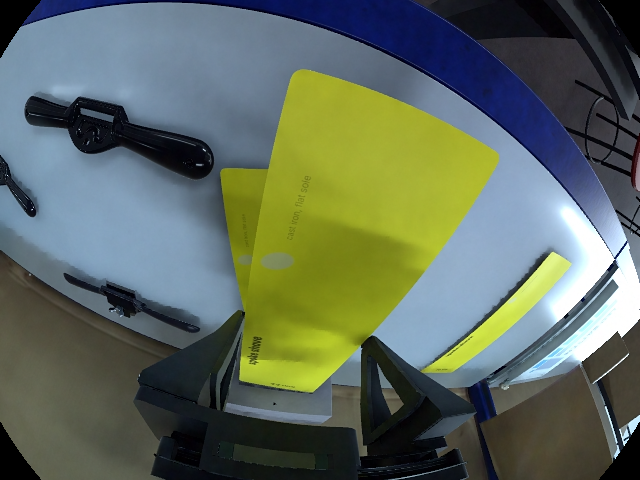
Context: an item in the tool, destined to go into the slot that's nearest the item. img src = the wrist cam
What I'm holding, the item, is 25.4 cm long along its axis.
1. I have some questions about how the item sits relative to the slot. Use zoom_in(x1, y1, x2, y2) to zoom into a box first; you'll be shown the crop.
zoom_in(170, 150, 500, 480)
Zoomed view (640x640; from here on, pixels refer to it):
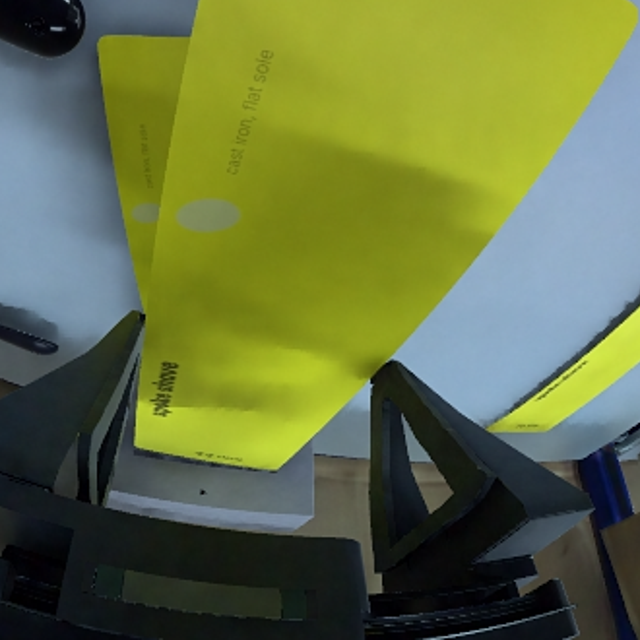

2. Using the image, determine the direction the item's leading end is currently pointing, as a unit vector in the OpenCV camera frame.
[-0.29, 0.73, 0.62]

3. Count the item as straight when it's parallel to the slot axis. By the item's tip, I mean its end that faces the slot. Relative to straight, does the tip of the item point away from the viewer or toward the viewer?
away

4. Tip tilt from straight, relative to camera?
2° away from the camera.

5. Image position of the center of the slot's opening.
[205, 463]

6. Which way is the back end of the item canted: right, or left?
It's canted right.

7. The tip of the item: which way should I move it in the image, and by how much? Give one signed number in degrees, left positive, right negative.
-3°

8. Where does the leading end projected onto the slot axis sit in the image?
[206, 461]

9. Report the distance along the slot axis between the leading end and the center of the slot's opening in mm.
Can't tell exactly at this size: about 0 to 27 mm. A closer look would settle it.

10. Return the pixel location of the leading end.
[206, 460]

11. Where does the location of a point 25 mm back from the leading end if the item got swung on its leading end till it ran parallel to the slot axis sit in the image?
[211, 444]

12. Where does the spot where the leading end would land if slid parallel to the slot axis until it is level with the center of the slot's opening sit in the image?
[205, 462]

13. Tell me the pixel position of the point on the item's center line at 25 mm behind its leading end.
[213, 447]
